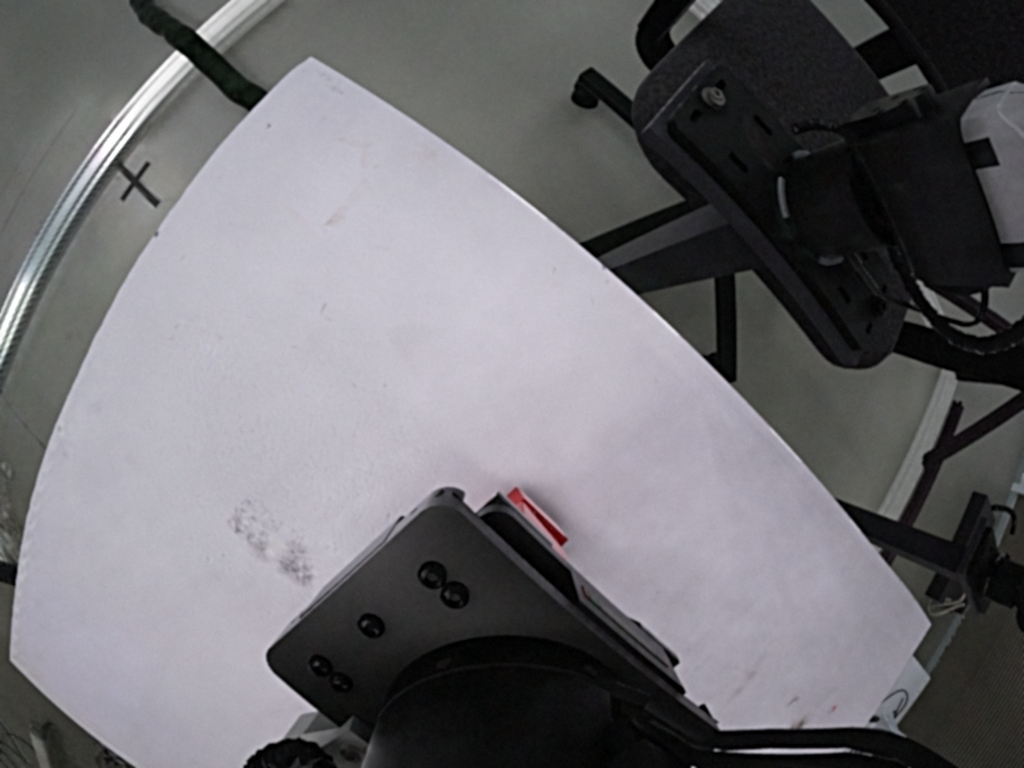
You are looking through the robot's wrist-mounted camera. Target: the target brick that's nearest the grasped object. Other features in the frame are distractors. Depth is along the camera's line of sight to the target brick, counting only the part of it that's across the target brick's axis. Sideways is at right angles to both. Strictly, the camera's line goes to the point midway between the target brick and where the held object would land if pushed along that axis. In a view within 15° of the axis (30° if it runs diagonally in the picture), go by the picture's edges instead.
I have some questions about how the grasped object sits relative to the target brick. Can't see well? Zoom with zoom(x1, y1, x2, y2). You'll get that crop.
zoom(390, 420, 610, 640)
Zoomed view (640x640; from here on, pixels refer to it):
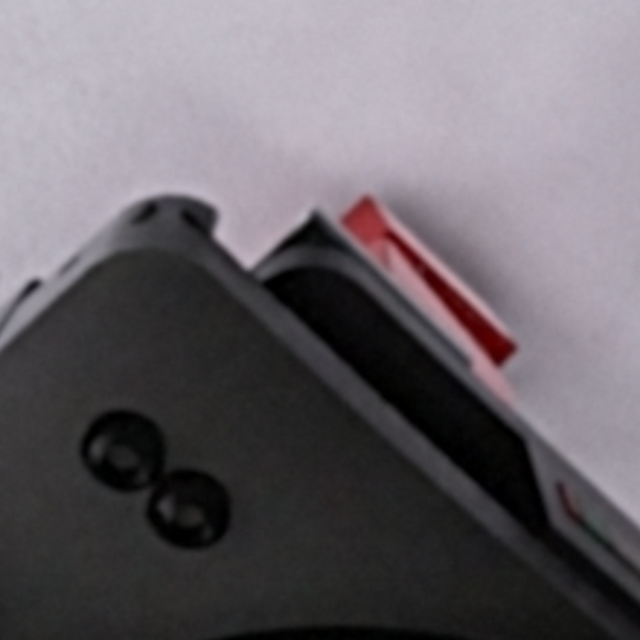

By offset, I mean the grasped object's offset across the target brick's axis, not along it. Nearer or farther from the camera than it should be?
nearer

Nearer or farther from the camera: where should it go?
farther

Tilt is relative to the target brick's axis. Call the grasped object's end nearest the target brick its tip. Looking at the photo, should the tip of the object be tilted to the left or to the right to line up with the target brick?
To the left.

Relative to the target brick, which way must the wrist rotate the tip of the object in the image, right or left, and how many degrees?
Left, 9 degrees

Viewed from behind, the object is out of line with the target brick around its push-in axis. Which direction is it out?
Clockwise

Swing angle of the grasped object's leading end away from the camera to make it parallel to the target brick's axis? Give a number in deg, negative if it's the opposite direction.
-5
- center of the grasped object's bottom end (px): (365, 371)
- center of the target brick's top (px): (389, 362)
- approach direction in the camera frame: [-0.19, -0.08, 0.98]
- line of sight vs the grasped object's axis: 24°
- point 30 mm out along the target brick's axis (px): (435, 450)
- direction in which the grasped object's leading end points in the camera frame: [-0.02, -0.06, 1.00]
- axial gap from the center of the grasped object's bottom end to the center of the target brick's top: 8 mm
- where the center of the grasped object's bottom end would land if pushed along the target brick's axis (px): (354, 349)
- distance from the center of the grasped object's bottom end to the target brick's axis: 6 mm
